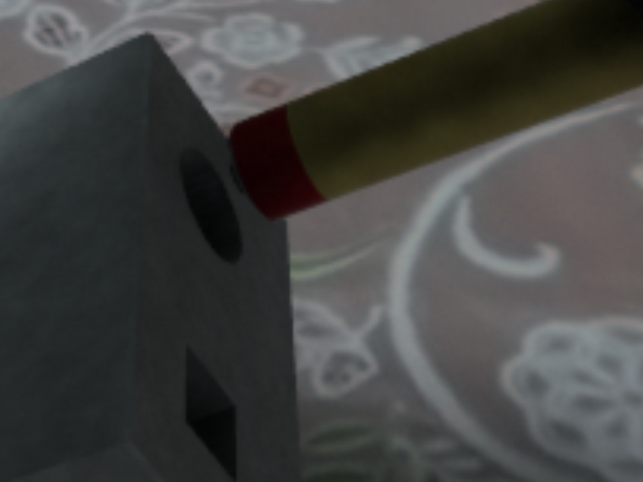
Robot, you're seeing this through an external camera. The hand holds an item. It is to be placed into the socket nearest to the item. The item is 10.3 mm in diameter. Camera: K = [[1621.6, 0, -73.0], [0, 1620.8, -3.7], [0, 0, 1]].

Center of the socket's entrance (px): [211, 204]
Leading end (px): [238, 178]
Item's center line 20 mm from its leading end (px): [430, 104]
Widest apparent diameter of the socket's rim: 127 px
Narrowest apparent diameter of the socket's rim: 40 px
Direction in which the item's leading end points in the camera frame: [-0.83, 0.39, 0.40]
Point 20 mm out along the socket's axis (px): [394, 131]
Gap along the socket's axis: 4.7 mm
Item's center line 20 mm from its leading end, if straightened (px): [428, 101]
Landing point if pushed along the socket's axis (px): [196, 195]
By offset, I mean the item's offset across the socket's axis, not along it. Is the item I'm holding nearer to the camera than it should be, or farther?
It's nearer than it should be.
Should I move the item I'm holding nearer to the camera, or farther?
I should move it farther.
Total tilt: 1.6 deg
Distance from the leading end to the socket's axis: 3.4 mm
